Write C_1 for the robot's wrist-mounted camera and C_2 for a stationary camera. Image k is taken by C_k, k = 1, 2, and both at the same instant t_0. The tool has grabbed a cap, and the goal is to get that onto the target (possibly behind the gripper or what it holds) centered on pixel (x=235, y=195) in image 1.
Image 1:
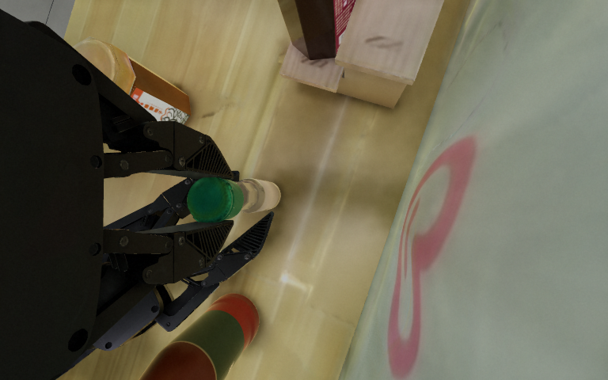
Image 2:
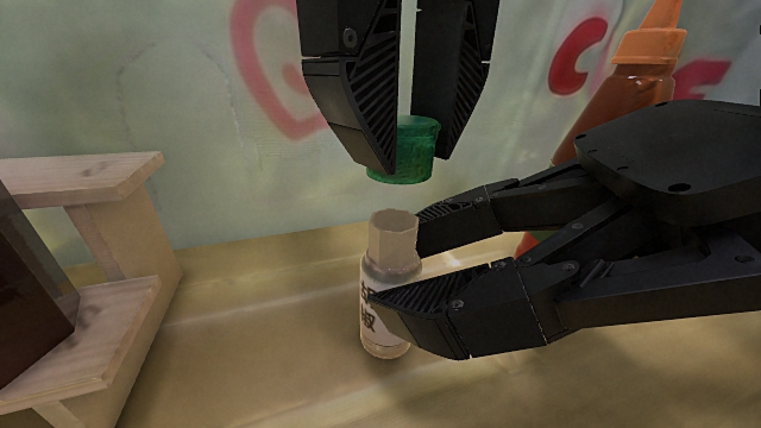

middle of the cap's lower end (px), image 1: [224, 199]
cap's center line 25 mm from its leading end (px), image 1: [209, 199]
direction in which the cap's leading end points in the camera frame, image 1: [0.13, 0.02, 0.99]
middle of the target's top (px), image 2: [394, 219]
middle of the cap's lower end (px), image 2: [398, 173]
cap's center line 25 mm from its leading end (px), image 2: [401, 121]
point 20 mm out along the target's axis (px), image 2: [396, 185]
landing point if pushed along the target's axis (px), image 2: [395, 216]
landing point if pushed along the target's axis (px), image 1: [237, 199]
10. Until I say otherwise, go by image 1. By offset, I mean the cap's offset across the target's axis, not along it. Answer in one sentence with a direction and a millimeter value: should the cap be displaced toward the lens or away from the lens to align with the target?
It should be displaced 2.4 mm away from the lens.
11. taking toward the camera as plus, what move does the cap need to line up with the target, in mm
-2.4 mm
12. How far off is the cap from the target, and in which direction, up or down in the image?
3.1 mm down
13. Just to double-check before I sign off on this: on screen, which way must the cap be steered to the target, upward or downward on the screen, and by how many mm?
Upward, 3.1 mm
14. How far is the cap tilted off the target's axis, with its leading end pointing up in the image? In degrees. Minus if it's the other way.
0
